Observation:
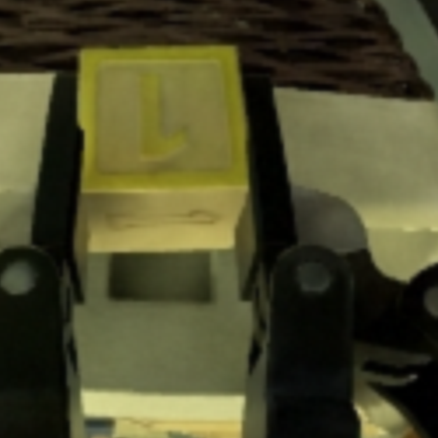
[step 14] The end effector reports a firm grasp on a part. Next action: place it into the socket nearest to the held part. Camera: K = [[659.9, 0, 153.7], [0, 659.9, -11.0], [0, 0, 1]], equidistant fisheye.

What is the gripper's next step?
Tilt the part's tail end 5° farther from the camera, pivoting on its leading end. Turn it 4° clockwise, as seen from its tail end. Move the part 2.1 mm right and 8.9 mm farther from the camera. Then push it straight in.
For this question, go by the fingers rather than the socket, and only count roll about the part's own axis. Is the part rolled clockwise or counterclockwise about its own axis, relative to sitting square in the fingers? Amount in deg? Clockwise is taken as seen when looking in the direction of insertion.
counterclockwise, 2°
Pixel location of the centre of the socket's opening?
[162, 250]
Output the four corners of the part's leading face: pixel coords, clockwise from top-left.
[90, 127], [221, 124], [234, 249], [88, 253]
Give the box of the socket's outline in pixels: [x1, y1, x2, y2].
[103, 200, 218, 303]
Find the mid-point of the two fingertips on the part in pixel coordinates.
[161, 107]
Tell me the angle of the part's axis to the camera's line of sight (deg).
25°
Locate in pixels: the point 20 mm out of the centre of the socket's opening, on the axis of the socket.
[165, 219]
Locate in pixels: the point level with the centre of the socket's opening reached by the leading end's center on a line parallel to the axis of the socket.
[153, 278]
